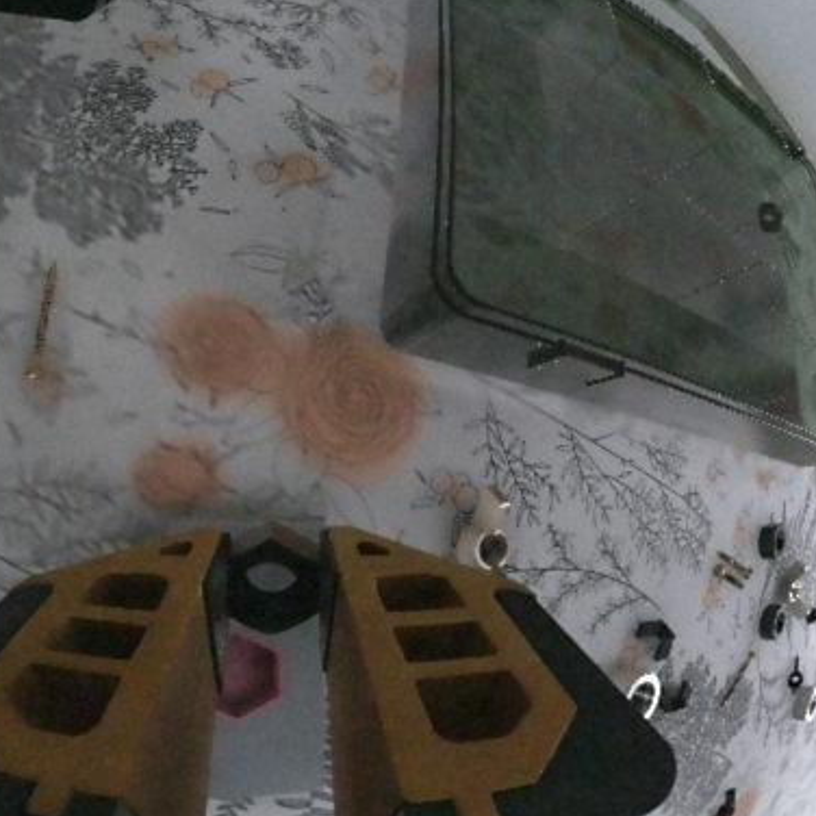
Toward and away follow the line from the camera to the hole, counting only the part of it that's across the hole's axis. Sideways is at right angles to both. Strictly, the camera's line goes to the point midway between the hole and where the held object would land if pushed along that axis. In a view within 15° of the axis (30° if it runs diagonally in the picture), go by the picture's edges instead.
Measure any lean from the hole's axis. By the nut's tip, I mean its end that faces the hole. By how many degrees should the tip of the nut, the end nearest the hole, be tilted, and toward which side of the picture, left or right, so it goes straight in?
18° to the left
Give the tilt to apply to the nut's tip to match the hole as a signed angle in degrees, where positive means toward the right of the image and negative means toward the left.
-18°
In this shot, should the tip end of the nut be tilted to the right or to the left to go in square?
It should be tilted to the left.
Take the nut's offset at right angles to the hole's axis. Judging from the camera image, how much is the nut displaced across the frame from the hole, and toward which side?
19.2 mm toward the right
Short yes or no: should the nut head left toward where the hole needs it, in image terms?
Yes
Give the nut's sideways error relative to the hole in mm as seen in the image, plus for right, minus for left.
+19.2 mm
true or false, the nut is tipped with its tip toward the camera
true
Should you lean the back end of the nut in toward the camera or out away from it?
toward
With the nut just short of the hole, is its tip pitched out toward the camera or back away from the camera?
Out toward the camera
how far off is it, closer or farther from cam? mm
closer, 29.5 mm
